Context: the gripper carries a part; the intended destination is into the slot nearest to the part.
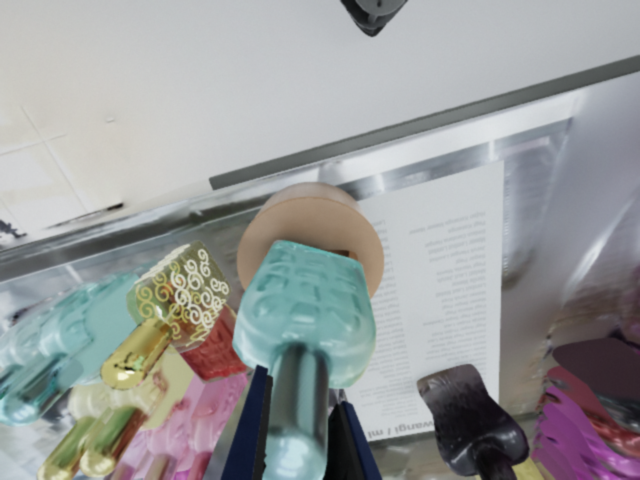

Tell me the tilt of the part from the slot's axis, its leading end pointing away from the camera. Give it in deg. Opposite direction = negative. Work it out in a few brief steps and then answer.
If it were straight, the part would be seen about 29° from end-on
It's seen about 29° from end-on
Its back end leans 29 - 29 = 0°
Final answer: 0
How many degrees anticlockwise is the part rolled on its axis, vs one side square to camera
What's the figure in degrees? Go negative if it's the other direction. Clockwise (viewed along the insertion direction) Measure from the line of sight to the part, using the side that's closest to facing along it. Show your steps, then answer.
Across its leading end, its midline runs from [270, 254] to [357, 278]
Square to the camera, that would run from [270, 260] to [359, 273]
So it's rolled about 8° clockwise
Final answer: -8
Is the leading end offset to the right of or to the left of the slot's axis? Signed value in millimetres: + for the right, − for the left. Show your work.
Leading end at [314, 266], slot at [311, 269]
Gap along the axis ≈ 5.6 mm
Pushed straight in, it lands at [314, 262]
Its miss has a component of 3.7 px to the right
Scale that way ≈ 1.47 px/mm
Offset = 3.7 / 1.47 = 2.5 mm
Final answer: +2.5
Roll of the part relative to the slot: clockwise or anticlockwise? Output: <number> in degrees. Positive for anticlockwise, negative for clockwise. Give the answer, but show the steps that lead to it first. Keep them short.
Across its leading end, its midline runs from [270, 254] to [357, 278]
Matched to the slot, that would run from [270, 264] to [360, 269]
So it's rolled about 14° clockwise
Final answer: -14
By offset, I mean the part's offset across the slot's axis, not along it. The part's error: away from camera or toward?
Toward the camera.
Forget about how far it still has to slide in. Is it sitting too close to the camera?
Yes
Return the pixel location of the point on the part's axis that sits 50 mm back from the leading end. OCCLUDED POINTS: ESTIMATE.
[307, 317]
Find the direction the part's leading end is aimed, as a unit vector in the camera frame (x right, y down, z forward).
[0.05, -0.37, 0.93]
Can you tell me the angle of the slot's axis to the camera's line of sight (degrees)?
30 deg
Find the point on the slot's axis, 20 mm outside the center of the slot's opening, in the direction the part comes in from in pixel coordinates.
[310, 285]
